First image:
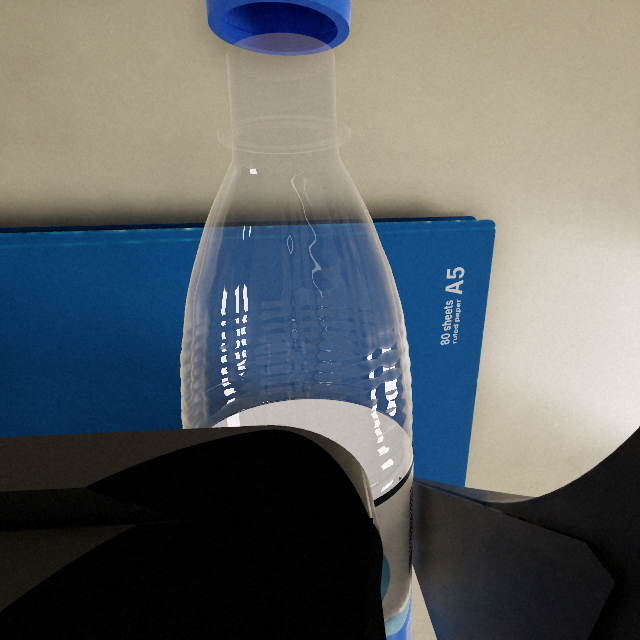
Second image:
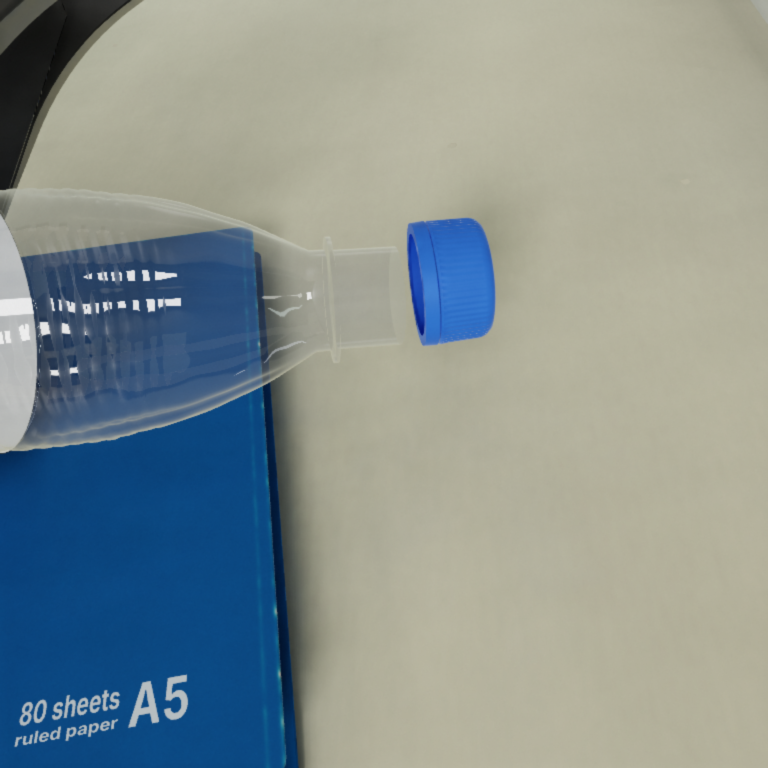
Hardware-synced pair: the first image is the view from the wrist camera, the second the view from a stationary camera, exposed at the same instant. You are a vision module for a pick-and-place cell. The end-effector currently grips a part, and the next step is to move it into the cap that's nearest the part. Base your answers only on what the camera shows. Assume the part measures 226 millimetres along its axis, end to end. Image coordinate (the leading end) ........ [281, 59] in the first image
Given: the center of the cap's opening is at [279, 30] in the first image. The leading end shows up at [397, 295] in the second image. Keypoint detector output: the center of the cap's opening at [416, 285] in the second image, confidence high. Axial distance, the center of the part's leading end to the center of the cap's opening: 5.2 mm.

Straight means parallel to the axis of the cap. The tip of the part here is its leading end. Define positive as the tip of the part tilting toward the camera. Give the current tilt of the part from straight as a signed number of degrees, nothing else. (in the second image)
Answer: -4.6
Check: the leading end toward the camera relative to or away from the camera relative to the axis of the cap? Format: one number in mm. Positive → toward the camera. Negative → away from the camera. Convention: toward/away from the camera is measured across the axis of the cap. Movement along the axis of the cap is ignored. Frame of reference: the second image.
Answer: -0.6
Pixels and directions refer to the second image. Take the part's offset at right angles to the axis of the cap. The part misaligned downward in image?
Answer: Yes
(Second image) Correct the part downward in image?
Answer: No
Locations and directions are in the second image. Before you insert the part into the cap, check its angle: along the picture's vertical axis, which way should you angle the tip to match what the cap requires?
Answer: Up
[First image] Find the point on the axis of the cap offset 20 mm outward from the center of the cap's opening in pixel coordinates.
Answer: [280, 127]
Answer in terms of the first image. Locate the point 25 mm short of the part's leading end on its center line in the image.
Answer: [287, 172]
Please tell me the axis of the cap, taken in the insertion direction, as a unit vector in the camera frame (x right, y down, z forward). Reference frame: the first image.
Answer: [0.02, -0.96, -0.28]
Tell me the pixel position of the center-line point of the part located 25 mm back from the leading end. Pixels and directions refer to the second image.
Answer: [299, 302]
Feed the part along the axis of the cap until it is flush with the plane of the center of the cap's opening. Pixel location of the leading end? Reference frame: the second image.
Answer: [416, 293]
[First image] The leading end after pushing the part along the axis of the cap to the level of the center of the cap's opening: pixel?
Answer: [281, 34]
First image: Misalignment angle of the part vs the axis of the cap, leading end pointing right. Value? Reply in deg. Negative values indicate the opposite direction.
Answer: -3.1
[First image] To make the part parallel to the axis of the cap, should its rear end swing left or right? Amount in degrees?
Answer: 3.1 degrees left
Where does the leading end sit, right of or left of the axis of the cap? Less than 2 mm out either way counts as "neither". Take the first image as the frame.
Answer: neither
